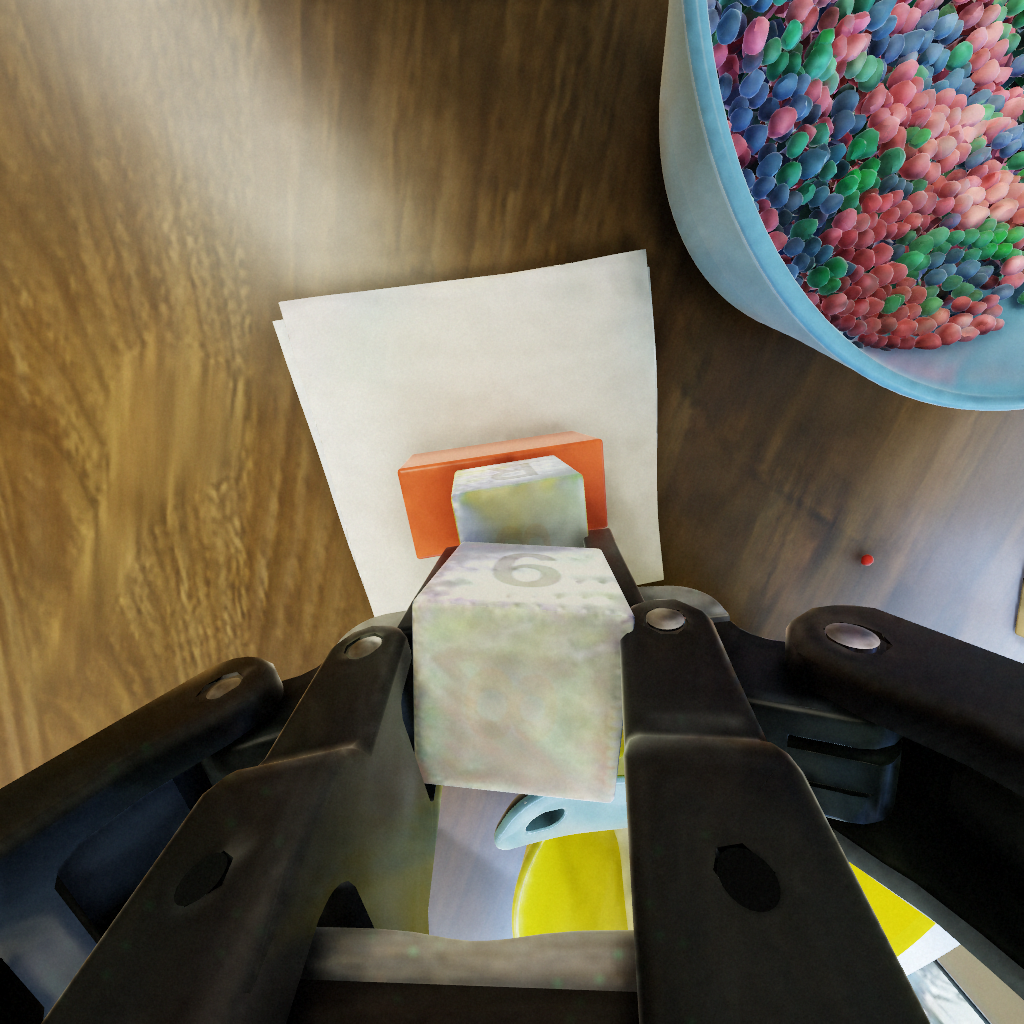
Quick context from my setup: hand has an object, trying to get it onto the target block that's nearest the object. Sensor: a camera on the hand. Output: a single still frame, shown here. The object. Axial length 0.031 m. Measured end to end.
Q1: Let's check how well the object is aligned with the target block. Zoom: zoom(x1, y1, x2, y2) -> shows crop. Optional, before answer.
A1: zoom(330, 360, 730, 760)
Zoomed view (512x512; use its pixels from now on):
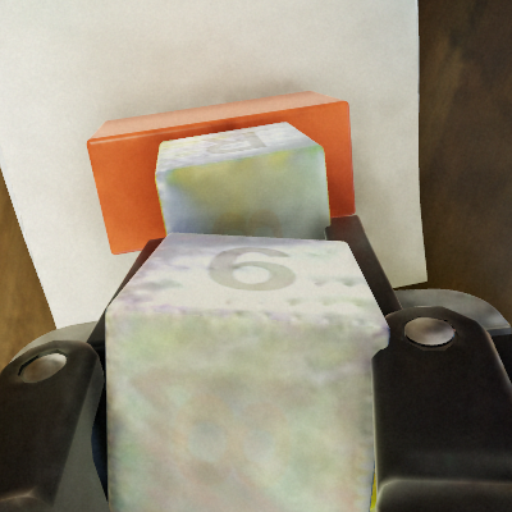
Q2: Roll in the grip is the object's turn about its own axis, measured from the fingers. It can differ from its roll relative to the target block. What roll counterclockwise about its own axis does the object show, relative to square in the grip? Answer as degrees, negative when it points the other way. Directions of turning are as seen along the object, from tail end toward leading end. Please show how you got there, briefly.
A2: Across its leading end, its midline runs from (166, 312) to (341, 325)
Square in the fingers, that would run from (167, 327) to (340, 309)
So it's rolled about 11° clockwise
Answer: -11
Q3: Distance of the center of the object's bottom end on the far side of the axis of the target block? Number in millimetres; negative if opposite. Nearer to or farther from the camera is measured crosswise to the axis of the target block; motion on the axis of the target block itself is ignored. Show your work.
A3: Leading end at (252, 319), target block at (251, 239)
Gap along the axis ≈ 7.6 mm
Pushed straight on, it lands at (246, 297)
Its miss has a component of 52.9 px away from the camera
Scale that way ≈ 5.01 px/mm
Offset = 52.9 / 5.01 = 10.6 mm
Answer: 10.6
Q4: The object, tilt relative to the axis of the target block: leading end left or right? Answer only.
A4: Right
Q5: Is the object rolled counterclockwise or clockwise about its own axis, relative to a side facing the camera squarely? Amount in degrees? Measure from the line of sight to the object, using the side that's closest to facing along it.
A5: Counterclockwise, 3°
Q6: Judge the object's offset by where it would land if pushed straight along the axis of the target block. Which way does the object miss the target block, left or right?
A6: left
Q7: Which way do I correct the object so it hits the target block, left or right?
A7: right
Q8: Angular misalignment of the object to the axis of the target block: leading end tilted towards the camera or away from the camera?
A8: Away
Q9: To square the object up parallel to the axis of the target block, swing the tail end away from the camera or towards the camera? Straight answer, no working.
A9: Away
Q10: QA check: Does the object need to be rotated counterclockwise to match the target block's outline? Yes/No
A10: Yes
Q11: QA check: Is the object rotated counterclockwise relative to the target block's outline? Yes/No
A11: No
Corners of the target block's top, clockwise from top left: (153, 173), (325, 144), (338, 296), (183, 326)
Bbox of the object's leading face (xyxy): [165, 228, 348, 405]
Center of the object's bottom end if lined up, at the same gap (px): (259, 256)
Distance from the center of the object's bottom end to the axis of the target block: 11.5 mm
